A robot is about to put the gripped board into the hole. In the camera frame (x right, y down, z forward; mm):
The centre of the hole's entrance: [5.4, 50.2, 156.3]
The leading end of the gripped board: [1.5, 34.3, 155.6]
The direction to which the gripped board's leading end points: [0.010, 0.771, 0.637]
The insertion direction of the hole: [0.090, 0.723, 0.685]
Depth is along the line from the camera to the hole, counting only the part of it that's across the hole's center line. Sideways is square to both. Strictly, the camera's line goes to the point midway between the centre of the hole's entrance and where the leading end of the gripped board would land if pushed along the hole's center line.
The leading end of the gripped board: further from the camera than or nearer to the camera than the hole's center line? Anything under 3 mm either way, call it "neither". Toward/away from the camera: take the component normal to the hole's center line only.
further
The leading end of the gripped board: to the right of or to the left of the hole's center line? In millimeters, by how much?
1.6 mm left
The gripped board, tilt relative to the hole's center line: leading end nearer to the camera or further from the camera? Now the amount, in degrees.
3.4° nearer
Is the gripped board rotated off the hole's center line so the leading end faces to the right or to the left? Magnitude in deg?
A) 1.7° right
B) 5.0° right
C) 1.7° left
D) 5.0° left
D
